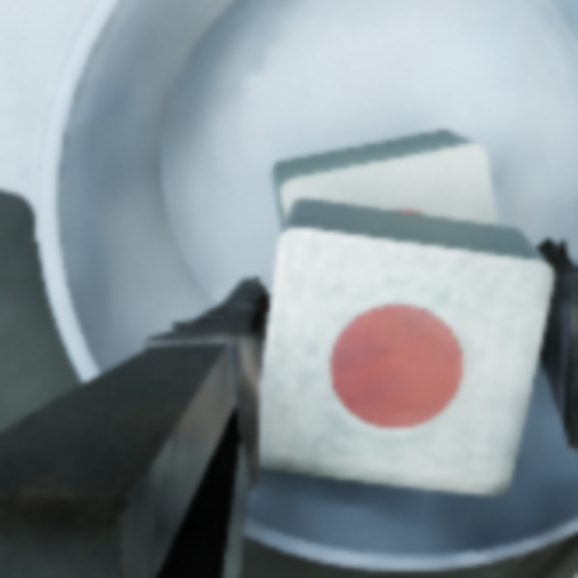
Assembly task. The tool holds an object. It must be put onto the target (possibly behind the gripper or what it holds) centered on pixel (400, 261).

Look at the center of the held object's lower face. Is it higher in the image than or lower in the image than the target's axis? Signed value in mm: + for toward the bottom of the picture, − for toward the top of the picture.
5
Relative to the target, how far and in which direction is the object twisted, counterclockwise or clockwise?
It's twisted 18° clockwise.
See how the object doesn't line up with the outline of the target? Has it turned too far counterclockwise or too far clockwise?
clockwise
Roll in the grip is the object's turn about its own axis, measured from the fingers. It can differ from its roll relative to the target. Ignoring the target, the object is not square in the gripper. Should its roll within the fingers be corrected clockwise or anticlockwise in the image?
Anticlockwise
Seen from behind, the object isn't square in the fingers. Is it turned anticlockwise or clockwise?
clockwise
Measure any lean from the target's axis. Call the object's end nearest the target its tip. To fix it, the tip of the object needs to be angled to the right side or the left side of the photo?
It needs to be angled to the left side.
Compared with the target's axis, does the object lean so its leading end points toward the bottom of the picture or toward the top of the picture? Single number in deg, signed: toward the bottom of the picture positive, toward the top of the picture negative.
0
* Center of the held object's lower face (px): (393, 321)
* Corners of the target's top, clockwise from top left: (277, 181), (486, 140), (513, 333), (315, 378)
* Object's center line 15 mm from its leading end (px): (397, 353)
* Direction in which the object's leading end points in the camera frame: [-0.02, -0.16, 0.99]
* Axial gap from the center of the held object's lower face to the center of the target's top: 17 mm
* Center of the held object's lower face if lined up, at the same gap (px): (422, 287)
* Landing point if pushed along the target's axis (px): (374, 292)
